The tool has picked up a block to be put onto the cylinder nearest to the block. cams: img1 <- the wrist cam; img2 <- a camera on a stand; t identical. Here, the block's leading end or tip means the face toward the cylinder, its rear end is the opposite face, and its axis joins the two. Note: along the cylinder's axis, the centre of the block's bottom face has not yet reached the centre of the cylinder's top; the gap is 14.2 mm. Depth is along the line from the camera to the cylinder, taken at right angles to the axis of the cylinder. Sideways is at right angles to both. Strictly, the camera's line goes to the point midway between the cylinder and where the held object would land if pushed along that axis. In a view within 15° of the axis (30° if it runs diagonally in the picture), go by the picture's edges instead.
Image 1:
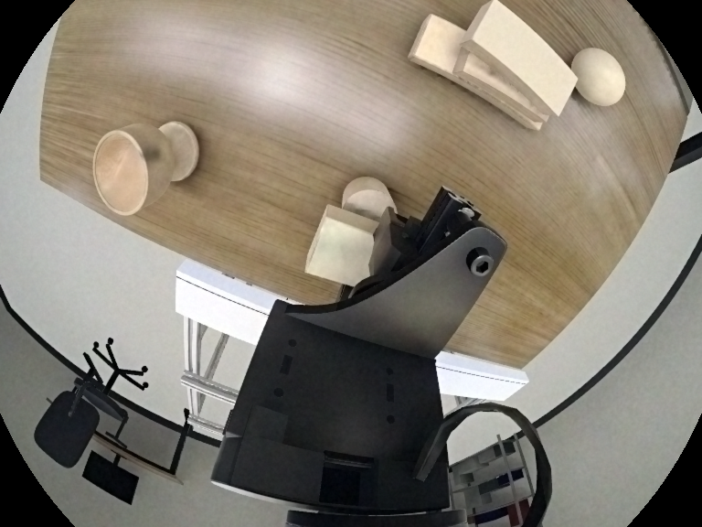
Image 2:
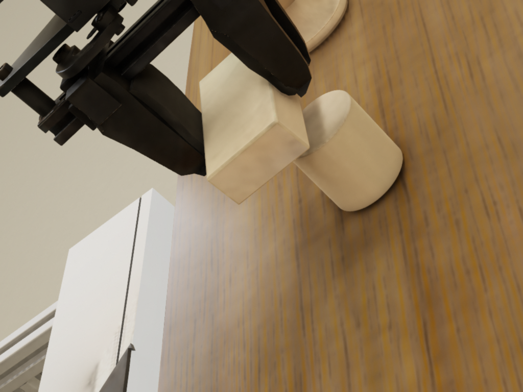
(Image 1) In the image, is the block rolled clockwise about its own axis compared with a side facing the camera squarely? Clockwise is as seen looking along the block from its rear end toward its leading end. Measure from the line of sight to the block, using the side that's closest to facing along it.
yes
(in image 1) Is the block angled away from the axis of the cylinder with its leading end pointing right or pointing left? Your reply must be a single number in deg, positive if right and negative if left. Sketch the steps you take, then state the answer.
Leading end at (375, 250)
10 mm back along its center line: (377, 262)
If it were straight, that would be at (376, 260)
The difference has a component of 0.1 px right
At about 2.13 px/mm, that's 0.1 / 2.13 = 0.0 mm
Its rear end leans asin(0.0 / 10) = 0° that way
Answer: 0
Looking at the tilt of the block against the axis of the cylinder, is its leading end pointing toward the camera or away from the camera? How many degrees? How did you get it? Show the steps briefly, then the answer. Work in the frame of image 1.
Leading end at (375, 250)
10 mm back along its center line: (377, 262)
If it were straight, that would be at (376, 260)
The difference has a component of 1.2 px away from the camera
At about 1.8 px/mm, that's 1.2 / 1.8 = 0.7 mm
Its rear end leans asin(0.7 / 10) = 4° that way, so its leading end points toward the camera
Answer: toward, 4°
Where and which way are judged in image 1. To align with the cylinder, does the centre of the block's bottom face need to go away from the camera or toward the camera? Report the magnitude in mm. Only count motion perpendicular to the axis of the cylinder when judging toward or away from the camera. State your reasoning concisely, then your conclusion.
Image 1: leading end at (375, 250), cylinder at (369, 216)
Image 2: leading end at (265, 125), cylinder at (316, 123)
Let g be the gap along the axis, d the offset away from image 1's camera, and s the offset to the right in image 1
s ≈ -0.4 mm
In image 1 it looks 17.0 mm out along the axis: 0.39 g + 0.92 d = 17.0
In image 2 it looks 11.2 mm out along the axis: 0.89 g - 0.13 d - 0.43 s = 11.2
Solving: g = 14.2 mm, d = 12.5 mm
Answer: toward, 12.5 mm
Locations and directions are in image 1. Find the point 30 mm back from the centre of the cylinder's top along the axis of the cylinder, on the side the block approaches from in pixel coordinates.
(374, 243)
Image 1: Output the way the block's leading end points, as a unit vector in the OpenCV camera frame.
[-0.02, -0.59, 0.81]
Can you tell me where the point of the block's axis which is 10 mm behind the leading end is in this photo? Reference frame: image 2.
(244, 106)
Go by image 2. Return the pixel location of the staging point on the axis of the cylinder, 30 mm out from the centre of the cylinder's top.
(257, 64)
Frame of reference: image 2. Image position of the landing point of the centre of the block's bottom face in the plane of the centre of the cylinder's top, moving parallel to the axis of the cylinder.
(293, 152)
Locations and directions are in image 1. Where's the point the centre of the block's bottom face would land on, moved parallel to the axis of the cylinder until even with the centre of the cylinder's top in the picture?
(372, 237)
